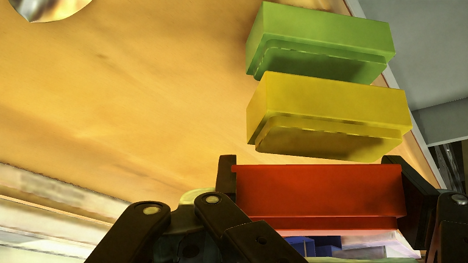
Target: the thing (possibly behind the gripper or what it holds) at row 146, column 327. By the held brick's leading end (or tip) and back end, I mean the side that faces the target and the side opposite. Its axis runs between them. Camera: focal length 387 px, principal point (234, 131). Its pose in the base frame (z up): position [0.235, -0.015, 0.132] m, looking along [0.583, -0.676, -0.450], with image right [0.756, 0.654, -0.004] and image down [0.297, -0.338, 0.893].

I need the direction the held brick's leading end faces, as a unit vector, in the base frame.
[-0.09, 0.09, -0.99]
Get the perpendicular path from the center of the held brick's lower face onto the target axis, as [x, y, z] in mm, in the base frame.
[7.8, 5.3, 0.0]
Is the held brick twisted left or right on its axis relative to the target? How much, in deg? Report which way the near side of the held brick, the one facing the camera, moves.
Left, 12°
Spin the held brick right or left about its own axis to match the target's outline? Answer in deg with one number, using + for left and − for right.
-12
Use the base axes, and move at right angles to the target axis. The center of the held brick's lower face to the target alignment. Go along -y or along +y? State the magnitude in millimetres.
+y, 5 mm
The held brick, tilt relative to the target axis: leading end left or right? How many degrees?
Right, 1°
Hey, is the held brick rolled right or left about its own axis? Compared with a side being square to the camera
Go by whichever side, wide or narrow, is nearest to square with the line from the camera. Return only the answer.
Right
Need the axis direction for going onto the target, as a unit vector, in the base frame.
[0.00, 0.00, -1.00]
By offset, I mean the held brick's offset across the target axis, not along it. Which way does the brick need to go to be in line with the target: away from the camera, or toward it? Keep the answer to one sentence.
It needs to go away from the camera.
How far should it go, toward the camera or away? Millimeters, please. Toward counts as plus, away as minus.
-3 mm
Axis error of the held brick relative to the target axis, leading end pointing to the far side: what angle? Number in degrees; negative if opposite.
-7
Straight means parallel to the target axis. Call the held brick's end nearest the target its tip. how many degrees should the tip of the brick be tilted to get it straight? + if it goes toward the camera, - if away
-7°
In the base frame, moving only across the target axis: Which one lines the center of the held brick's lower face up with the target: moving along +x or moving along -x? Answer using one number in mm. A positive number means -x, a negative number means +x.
-8
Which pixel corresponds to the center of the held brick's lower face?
(308, 173)
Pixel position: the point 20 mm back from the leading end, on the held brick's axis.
(312, 223)
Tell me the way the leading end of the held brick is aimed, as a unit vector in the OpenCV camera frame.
[-0.01, -0.94, 0.33]
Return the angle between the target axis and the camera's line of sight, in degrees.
66°
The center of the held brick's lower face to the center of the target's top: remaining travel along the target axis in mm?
13 mm
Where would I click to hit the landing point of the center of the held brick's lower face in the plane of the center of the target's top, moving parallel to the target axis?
(305, 145)
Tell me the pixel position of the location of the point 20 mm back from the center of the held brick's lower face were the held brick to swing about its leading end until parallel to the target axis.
(312, 222)
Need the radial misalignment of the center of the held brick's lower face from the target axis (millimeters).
9 mm
